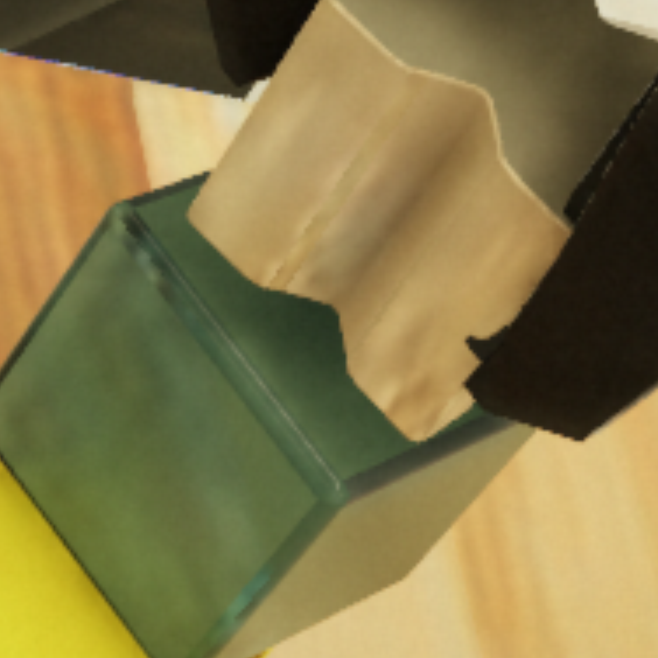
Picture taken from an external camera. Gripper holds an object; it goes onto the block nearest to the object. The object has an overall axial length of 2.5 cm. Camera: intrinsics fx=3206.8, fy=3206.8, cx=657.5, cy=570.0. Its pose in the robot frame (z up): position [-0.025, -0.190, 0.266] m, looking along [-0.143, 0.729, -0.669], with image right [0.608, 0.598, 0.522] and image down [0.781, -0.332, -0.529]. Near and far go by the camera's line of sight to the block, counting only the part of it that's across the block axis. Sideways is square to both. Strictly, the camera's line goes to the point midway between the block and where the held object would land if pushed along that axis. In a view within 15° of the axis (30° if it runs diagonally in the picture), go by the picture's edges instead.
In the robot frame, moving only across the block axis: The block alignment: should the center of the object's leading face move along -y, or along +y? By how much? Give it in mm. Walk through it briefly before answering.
Move right ≈ -1.2 mm, along [0.94, 0.35, 0.00]
Move to the far side ≈ 3.6 mm, along [-0.35, 0.94, 0.00]
y: -1.2 × 0.35 + 3.6 × 0.94 = 3.0 mm
Final answer: 3.0 mm +y

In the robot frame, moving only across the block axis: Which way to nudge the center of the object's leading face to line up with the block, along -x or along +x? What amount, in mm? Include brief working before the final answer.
Move right ≈ -1.2 mm, along [0.94, 0.35, 0.00]
Move to the far side ≈ 3.6 mm, along [-0.35, 0.94, 0.00]
x: -1.2 × 0.94 + 3.6 × -0.35 = -2.4 mm
Final answer: 2.4 mm -x

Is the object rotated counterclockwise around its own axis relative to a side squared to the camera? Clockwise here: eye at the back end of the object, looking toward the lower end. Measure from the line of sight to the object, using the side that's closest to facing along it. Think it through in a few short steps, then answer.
Across its lower end, its midline runs from (279,156) to (508,383)
Square to the camera, that would run from (259,173) to (525,364)
So it's rolled about 14° clockwise
Final answer: no

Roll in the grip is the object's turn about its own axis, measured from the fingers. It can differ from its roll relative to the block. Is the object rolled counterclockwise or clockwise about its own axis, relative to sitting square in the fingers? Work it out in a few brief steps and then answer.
Across its lower end, its midline runs from (279,156) to (508,383)
Square in the fingers, that would run from (295,148) to (493,392)
So it's rolled about 9° counterclockwise
Final answer: counterclockwise

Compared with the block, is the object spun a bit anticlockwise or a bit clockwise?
anticlockwise

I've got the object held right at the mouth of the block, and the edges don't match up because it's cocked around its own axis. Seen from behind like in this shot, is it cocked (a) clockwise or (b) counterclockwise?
b

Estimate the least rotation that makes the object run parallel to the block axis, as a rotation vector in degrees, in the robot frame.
[-1, 2, 0]

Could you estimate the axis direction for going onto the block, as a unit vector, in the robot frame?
[0.00, 0.00, -1.00]

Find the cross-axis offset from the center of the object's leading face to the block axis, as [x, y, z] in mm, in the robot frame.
[-2.4, 2.9, 0.0]

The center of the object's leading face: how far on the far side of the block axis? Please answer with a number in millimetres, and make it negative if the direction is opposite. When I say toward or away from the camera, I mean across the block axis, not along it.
-3.6

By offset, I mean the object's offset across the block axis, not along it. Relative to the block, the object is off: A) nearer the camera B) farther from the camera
A

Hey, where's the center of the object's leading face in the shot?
(393,269)

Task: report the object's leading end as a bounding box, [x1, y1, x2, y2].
[179, 100, 593, 452]

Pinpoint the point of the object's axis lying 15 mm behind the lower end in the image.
(483,143)

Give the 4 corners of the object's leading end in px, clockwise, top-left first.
(179,215), (372,100), (593,319), (416,452)

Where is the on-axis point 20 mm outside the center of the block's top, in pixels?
(475,138)

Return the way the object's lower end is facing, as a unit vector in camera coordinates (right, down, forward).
[-0.49, 0.55, 0.68]

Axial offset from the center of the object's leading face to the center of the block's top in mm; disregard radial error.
8.1 mm

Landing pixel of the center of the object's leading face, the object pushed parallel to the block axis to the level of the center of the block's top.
(345,330)

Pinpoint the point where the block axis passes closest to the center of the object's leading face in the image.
(399,235)
